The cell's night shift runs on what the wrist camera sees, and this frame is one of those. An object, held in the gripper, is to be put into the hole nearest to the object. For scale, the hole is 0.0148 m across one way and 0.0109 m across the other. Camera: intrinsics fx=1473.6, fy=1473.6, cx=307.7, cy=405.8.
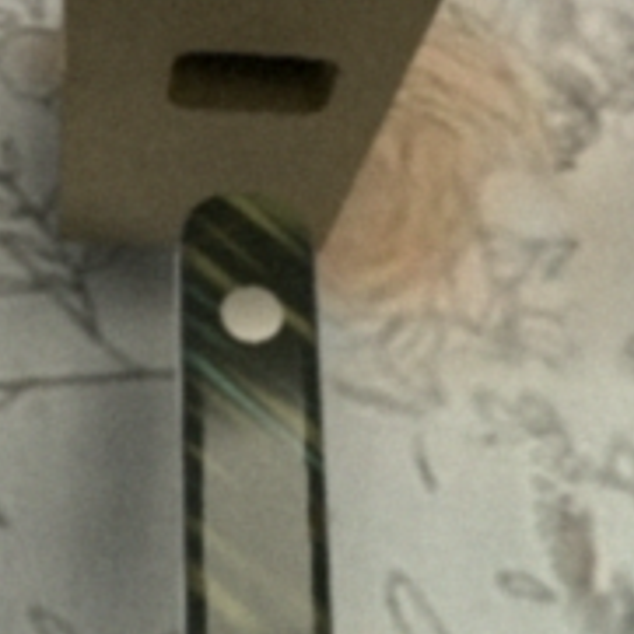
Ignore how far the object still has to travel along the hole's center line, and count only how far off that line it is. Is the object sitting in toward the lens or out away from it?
out

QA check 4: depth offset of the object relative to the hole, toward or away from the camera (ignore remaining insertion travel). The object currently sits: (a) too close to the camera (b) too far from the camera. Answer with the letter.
b

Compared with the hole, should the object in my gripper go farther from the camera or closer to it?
It should go closer to the camera.

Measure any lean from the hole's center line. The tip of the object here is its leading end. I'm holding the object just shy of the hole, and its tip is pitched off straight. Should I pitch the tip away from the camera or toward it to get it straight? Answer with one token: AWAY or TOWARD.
TOWARD

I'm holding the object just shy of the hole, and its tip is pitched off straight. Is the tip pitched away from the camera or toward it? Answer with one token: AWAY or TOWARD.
AWAY

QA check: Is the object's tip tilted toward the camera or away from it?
The tip is tilted 8.0° away from the camera.

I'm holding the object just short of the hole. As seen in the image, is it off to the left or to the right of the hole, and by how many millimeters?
To the left, 1.1 mm

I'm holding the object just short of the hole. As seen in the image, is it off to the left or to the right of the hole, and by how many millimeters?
To the left, 1.1 mm
